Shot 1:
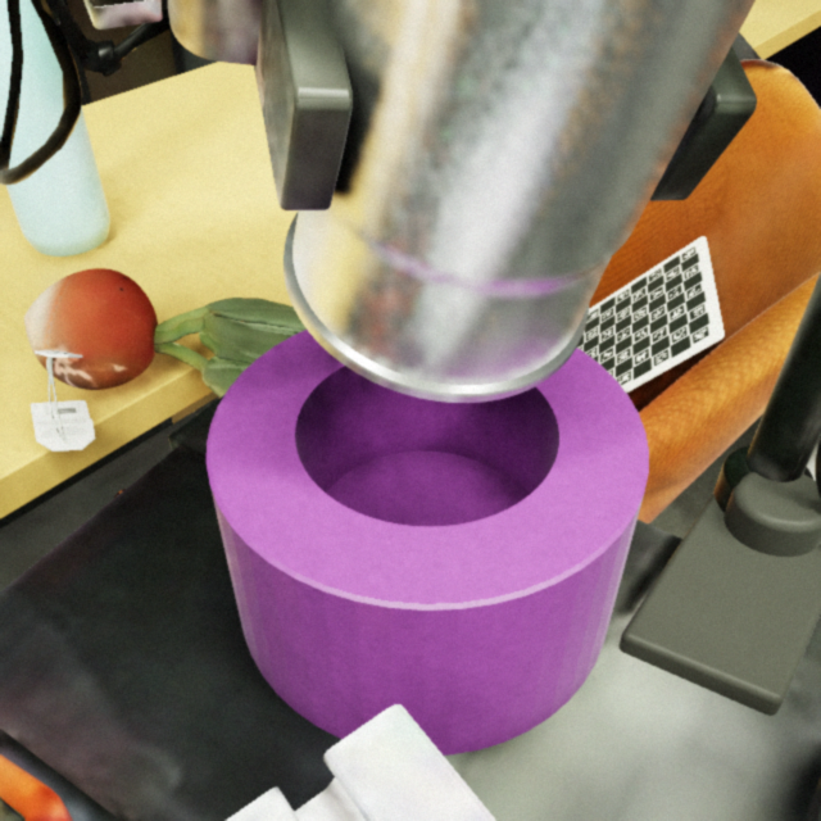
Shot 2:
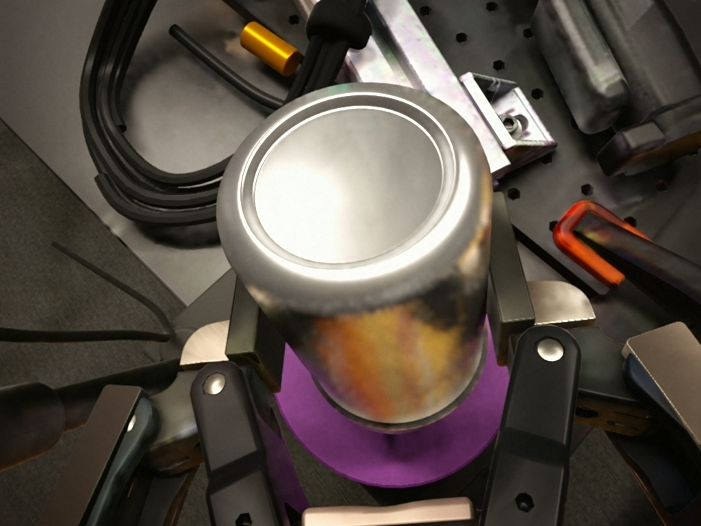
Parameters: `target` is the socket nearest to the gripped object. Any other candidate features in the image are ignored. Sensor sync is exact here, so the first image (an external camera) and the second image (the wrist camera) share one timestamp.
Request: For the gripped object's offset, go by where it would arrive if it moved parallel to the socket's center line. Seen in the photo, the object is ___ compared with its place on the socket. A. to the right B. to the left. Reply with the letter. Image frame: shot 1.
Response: A
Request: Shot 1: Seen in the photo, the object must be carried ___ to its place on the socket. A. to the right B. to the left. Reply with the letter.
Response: B
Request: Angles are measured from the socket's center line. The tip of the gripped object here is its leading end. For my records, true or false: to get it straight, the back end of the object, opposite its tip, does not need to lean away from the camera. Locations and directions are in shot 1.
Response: False
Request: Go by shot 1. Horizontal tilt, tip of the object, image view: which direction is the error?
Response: Left
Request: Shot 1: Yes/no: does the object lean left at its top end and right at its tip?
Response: no
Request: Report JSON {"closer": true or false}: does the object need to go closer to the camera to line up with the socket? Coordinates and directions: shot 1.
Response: {"closer": false}
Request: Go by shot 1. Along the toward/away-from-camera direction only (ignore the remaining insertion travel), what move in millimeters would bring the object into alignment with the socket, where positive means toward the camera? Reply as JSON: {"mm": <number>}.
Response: {"mm": -4}
